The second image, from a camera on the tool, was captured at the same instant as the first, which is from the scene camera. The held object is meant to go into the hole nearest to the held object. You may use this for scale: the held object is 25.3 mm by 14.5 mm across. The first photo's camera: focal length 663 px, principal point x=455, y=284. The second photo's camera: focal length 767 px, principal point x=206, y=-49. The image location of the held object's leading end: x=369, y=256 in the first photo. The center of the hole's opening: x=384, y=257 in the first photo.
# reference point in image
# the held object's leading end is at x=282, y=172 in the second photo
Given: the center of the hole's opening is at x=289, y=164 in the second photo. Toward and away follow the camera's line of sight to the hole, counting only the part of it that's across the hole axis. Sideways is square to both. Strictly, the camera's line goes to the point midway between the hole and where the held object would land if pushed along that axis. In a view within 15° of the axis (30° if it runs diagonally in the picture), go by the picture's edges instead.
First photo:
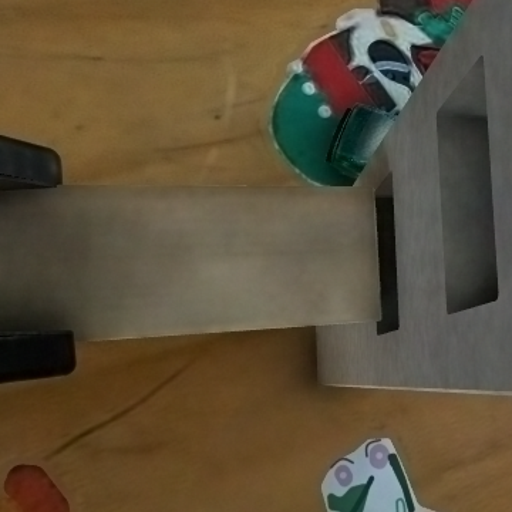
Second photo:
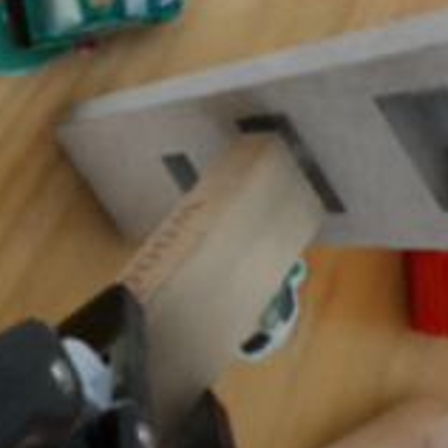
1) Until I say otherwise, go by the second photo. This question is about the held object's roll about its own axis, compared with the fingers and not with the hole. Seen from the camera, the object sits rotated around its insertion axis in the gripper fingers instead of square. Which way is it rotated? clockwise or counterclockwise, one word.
clockwise

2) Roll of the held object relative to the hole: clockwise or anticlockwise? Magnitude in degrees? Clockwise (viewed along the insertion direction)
5° clockwise

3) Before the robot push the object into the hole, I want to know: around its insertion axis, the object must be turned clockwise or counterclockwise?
Counterclockwise

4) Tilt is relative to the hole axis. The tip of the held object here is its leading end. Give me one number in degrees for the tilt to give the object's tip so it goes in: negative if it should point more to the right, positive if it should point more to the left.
-3°
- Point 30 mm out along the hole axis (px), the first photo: x=223, y=256
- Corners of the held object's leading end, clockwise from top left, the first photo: x=357, y=198, x=375, y=185, x=382, y=321, x=364, y=320
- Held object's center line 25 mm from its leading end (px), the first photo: x=236, y=260
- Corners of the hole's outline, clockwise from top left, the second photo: x=234, y=119, x=283, y=111, x=348, y=213, x=294, y=213
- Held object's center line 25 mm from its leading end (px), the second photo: x=226, y=247
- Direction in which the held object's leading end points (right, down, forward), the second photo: [0.57, -0.50, 0.65]
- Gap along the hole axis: 2.9 mm
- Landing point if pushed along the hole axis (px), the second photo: x=289, y=164
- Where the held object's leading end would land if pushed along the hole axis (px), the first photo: x=384, y=256

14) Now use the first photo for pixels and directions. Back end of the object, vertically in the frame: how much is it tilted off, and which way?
2°, down

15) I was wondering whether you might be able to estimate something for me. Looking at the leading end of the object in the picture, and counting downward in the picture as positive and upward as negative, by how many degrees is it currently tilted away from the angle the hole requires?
-2°
